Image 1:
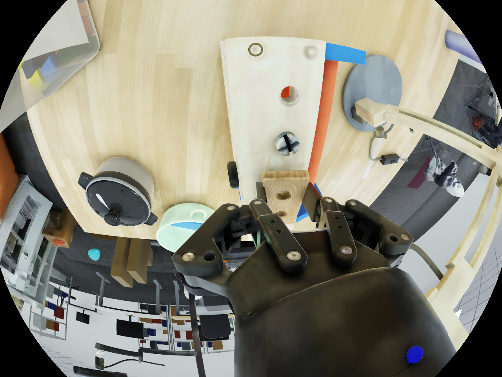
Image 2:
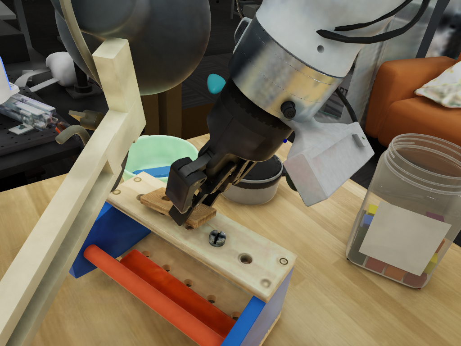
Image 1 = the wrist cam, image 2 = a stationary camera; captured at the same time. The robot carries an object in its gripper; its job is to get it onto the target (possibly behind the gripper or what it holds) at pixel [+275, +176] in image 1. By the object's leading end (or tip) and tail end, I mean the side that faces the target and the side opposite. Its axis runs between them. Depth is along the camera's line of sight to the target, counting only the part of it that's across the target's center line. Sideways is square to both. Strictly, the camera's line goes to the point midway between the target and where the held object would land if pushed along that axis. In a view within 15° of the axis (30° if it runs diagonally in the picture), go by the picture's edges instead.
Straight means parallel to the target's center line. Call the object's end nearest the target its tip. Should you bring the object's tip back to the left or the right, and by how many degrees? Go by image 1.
The left, 11.8°
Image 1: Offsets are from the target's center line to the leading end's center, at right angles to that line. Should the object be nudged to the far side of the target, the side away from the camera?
No
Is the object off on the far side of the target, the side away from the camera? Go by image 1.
Yes
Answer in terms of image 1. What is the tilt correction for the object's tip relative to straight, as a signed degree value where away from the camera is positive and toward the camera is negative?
+3.2°
